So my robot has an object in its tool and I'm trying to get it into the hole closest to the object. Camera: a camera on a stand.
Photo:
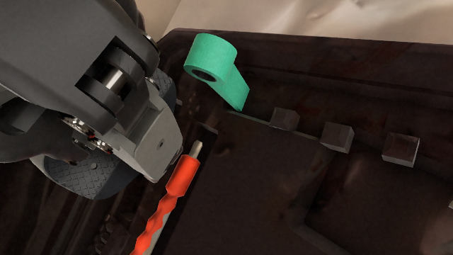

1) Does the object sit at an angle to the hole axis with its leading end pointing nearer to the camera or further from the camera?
further

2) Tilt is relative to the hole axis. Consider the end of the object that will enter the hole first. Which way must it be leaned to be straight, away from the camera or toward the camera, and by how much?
Toward the camera, 14.0°

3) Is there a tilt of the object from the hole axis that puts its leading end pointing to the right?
yes

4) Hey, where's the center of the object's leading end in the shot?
[176, 142]

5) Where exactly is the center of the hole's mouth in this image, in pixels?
[204, 75]

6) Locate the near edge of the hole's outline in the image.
[205, 72]

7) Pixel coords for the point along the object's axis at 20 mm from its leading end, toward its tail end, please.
[149, 178]

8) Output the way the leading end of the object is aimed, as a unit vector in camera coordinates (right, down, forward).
[0.52, -0.76, 0.39]

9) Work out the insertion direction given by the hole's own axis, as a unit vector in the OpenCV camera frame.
[0.36, -0.92, 0.13]

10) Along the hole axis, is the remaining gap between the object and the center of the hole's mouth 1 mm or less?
no

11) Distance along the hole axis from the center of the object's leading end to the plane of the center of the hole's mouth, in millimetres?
33.6 mm

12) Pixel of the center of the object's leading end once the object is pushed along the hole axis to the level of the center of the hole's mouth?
[203, 77]

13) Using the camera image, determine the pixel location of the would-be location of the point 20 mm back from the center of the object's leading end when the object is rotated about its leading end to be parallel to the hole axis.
[159, 184]
